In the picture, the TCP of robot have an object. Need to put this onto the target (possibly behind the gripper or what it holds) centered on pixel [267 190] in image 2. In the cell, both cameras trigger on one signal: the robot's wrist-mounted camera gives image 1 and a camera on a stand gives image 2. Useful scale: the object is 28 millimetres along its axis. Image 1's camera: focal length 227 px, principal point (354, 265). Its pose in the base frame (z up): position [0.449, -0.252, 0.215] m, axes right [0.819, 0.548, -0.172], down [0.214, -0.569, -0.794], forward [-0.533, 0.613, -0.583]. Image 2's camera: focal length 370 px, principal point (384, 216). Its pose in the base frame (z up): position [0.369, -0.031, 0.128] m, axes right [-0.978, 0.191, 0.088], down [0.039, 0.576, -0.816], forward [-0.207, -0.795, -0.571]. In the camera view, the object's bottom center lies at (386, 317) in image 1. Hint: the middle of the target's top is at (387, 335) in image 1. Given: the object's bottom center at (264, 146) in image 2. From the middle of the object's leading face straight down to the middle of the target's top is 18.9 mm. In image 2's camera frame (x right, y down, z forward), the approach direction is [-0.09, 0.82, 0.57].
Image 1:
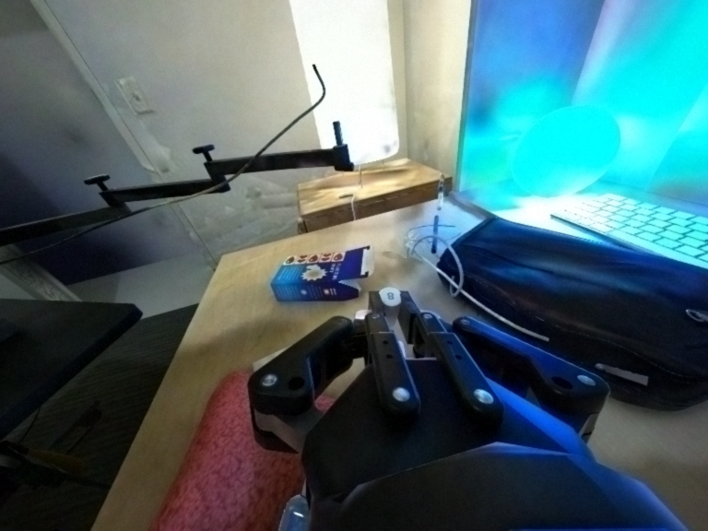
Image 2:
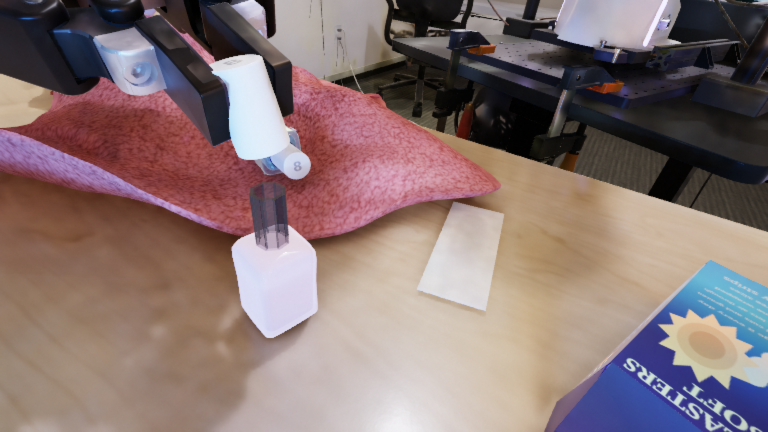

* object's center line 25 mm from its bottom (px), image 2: (235, 70)

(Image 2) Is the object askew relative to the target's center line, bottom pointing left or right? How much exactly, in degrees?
right, 13.2°

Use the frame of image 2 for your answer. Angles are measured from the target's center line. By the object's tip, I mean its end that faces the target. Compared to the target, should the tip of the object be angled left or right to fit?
Left.
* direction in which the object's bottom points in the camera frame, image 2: [0.14, 0.79, 0.60]
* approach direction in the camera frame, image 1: [0.17, 0.79, 0.58]
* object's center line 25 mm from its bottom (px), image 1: (390, 298)
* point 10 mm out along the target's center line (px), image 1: (386, 327)

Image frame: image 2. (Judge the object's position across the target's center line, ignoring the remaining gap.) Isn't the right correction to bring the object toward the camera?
No

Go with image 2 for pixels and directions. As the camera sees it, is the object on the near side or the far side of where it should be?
the near side
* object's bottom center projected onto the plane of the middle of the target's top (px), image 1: (388, 332)
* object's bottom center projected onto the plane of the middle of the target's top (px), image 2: (269, 194)
